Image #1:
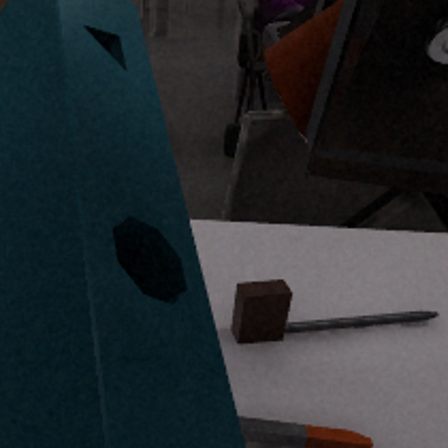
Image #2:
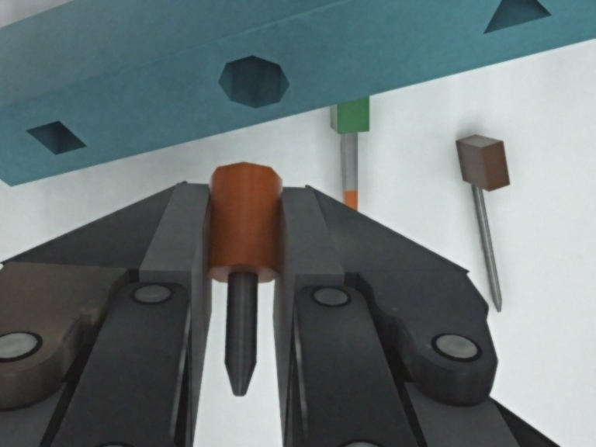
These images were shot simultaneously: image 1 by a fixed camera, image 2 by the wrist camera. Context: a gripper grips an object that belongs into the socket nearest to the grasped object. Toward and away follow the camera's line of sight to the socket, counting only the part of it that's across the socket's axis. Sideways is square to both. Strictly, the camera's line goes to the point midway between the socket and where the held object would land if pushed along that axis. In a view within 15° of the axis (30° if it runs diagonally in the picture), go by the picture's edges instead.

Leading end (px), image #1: (290, 101)
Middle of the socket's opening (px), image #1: (151, 259)
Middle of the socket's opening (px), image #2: (253, 83)
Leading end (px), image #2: (245, 177)
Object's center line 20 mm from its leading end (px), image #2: (242, 287)
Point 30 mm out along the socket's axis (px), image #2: (244, 201)
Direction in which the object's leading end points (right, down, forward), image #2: [-0.01, -0.93, 0.36]
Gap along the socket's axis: 29 mm
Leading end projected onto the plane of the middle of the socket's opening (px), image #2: (254, 64)
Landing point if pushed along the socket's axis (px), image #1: (125, 236)
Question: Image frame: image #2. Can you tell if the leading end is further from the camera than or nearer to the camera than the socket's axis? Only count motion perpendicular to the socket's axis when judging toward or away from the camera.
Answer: Nearer
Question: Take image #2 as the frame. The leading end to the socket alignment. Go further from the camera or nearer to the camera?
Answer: Further
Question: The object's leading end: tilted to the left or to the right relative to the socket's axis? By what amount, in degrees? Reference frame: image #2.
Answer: 3° left
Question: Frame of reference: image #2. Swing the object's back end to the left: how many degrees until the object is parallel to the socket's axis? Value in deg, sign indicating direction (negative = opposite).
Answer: 3
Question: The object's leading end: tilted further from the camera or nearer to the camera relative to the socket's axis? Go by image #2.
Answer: Nearer
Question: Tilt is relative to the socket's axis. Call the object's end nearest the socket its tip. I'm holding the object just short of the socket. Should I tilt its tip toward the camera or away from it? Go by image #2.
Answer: Away from the camera.
